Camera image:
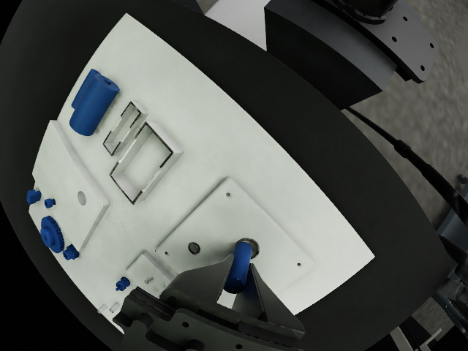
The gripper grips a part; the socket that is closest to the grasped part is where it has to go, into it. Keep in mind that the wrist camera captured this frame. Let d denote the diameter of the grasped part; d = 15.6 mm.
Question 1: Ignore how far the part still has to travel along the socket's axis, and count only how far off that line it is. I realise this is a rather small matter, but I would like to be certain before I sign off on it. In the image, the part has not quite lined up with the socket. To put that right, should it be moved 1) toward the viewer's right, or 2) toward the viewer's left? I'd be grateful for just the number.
1
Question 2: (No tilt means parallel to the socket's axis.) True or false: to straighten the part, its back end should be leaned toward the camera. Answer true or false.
true
